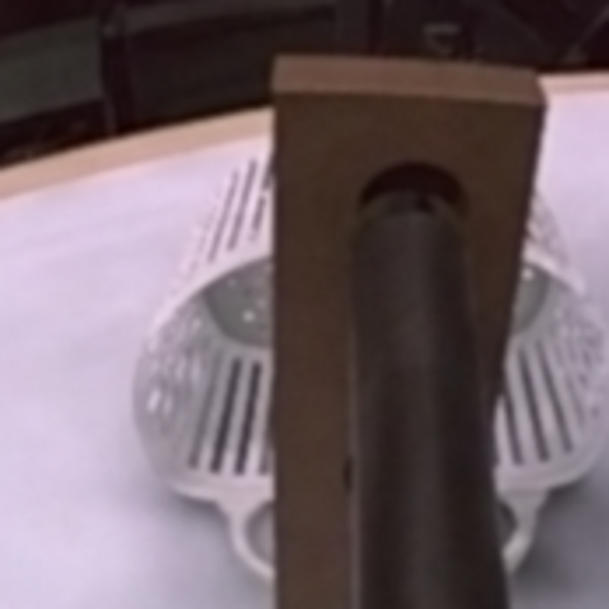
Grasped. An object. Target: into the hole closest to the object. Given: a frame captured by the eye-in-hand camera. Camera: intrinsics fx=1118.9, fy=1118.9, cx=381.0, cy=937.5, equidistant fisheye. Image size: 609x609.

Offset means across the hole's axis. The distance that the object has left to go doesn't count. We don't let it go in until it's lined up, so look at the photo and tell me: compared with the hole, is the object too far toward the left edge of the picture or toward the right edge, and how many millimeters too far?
Toward the left edge, 1.7 mm

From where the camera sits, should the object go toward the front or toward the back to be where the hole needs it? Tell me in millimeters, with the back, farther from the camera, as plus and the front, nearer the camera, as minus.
+3.9 mm

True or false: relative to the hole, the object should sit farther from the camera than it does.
True

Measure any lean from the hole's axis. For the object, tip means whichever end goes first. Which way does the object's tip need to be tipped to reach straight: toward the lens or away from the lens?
Away from the lens, by 4.3°.

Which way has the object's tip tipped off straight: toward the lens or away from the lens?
Toward the lens, by 4.3°.
